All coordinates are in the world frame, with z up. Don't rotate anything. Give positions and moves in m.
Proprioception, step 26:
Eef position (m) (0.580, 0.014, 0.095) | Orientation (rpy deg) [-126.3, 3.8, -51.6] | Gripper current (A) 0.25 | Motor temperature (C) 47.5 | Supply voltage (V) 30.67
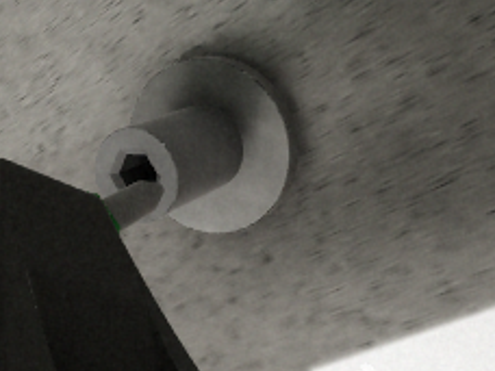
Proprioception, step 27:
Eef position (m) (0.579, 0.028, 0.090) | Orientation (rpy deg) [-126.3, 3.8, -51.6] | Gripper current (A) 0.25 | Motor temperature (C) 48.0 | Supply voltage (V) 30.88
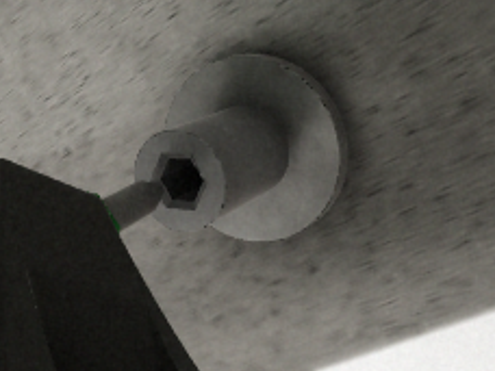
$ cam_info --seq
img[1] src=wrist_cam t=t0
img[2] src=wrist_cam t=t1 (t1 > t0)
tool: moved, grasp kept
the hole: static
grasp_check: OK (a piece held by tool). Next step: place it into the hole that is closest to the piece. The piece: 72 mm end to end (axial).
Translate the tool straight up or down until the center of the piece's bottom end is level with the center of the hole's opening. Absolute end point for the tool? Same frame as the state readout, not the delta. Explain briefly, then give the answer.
Now at (0.579, 0.028, 0.090)
Move by (0.000, 0.000, -0.003)
x: 0.579 + 0.000 = 0.579
y: 0.028 + 0.000 = 0.028
z: 0.090 - 0.003 = 0.087
=> (0.579, 0.028, 0.087)
